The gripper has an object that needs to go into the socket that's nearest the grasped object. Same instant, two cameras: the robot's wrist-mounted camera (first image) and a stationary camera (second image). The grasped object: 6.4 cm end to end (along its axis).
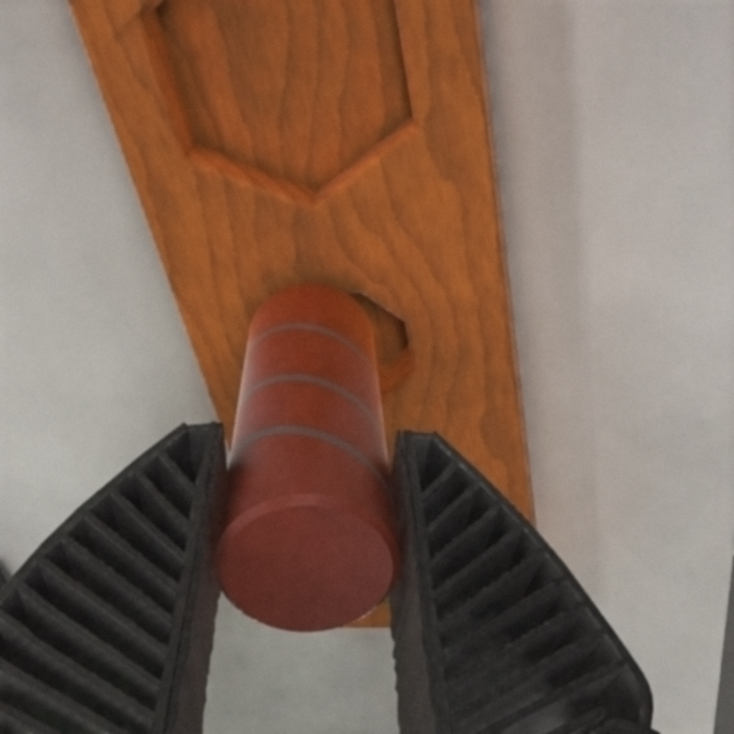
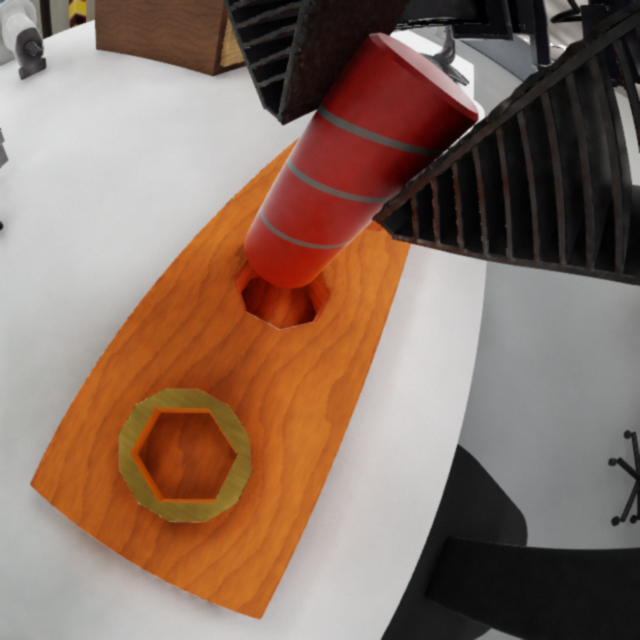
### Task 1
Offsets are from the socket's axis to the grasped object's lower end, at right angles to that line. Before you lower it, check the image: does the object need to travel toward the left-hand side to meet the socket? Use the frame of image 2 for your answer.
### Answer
No
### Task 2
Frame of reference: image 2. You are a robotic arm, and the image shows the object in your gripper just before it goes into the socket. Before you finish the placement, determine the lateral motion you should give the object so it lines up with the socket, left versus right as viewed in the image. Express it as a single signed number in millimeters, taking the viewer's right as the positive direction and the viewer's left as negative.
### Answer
+3.5 mm
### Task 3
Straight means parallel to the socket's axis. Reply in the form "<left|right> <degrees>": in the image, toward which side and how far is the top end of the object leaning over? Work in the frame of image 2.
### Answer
right 12
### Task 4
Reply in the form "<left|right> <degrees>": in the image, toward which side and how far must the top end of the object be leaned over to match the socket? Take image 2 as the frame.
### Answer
left 12
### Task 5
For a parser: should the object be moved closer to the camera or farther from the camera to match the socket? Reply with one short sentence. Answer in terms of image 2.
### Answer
It should be moved closer to the camera.
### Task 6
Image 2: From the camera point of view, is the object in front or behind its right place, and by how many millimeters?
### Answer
Behind, 7.7 mm
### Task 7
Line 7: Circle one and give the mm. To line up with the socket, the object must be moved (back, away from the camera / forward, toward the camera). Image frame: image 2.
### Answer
Forward, toward the camera, 7.7 mm
